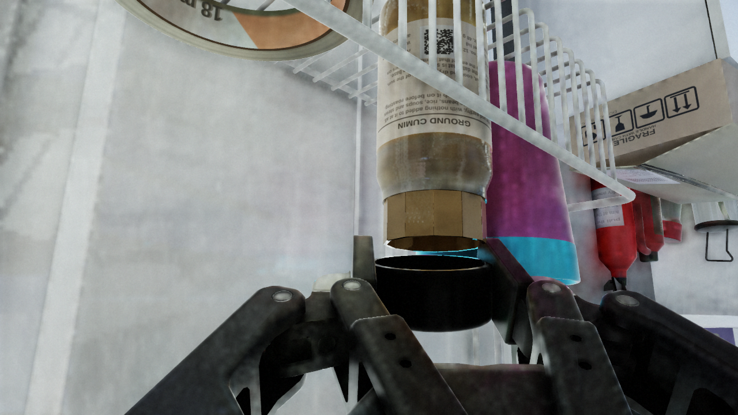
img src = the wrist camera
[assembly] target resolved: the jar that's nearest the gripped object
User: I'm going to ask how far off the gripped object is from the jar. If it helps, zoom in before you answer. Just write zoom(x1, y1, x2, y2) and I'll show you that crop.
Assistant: zoom(310, 140, 550, 380)
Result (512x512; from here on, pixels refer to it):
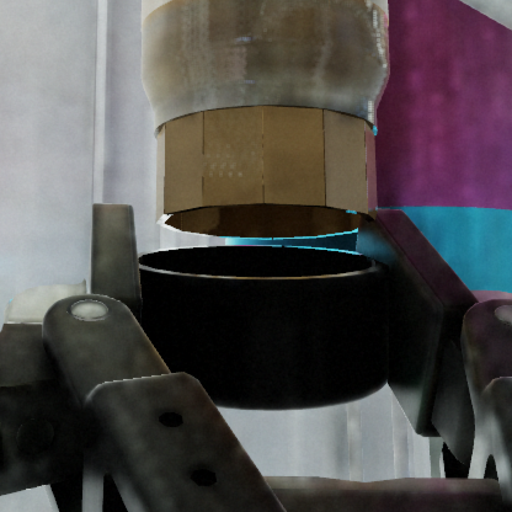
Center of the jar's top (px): [265, 224]
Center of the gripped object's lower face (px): [254, 259]
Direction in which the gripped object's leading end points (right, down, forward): [-0.01, -1.00, -0.01]
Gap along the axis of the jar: 7 mm
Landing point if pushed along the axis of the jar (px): [254, 220]
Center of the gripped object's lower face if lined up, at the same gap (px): [266, 262]
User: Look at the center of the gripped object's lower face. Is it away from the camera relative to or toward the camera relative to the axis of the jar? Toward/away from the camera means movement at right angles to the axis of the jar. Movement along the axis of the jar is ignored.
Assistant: Toward
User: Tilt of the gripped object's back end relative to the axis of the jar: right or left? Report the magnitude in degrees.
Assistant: 0 degrees
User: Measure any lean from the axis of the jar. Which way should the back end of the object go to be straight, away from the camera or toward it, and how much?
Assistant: Toward the camera, 14 degrees.
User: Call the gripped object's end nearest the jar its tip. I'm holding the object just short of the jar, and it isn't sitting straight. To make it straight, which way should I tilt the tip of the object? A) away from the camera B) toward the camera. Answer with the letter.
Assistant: A
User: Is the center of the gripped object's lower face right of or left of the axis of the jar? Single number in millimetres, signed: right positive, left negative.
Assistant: -2
